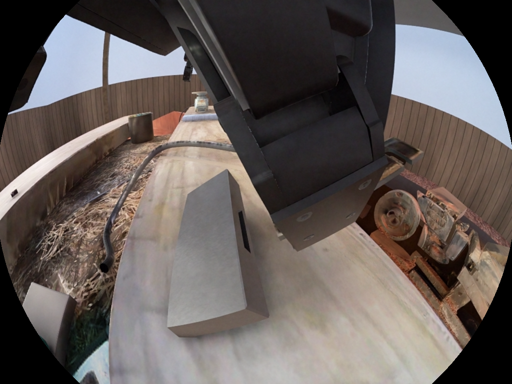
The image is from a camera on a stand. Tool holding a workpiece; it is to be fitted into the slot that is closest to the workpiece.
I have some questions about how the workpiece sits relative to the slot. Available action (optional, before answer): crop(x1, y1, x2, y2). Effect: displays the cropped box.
crop(220, 80, 450, 310)
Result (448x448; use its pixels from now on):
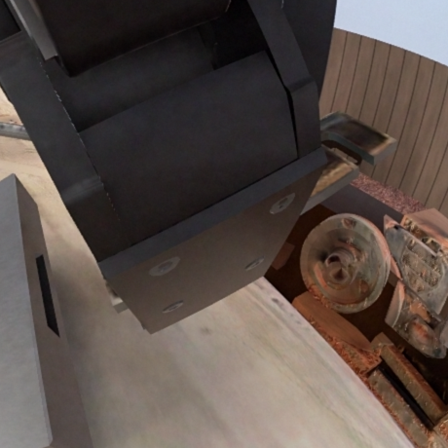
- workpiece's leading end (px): (100, 267)
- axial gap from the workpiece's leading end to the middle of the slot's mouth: 13.1 mm
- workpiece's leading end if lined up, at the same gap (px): (94, 258)
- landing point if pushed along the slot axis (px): (51, 294)
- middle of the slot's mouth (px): (45, 285)
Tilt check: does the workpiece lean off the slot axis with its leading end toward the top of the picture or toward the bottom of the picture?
up
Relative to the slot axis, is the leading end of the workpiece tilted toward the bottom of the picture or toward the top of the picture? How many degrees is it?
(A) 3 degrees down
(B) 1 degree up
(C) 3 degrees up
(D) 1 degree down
C
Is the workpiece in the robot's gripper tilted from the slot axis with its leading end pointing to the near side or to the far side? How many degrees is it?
near side, 1 degree
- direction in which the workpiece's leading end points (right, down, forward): [-0.88, 0.45, 0.12]
